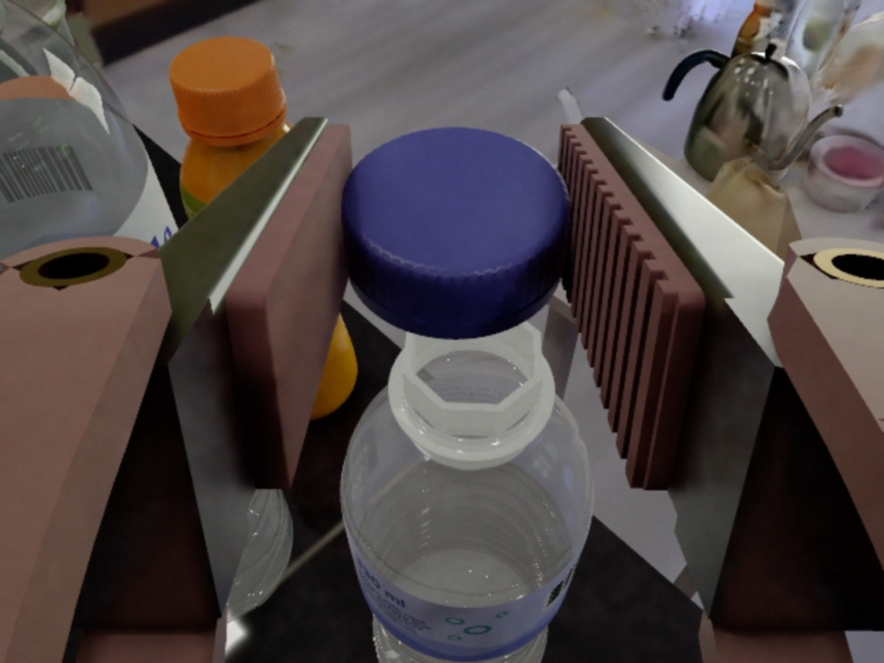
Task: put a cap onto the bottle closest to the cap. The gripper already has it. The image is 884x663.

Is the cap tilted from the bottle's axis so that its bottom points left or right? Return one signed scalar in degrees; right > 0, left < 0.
-0.2
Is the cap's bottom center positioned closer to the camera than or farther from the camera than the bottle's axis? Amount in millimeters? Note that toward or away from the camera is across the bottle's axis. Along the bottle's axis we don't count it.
3 mm closer
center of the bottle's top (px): (473, 352)
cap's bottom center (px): (454, 255)
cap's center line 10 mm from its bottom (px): (455, 202)
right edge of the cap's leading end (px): (562, 258)
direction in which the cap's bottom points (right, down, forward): [0.00, 0.63, 0.78]
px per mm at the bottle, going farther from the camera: 4.5
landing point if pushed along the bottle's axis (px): (452, 364)
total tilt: 0.6°
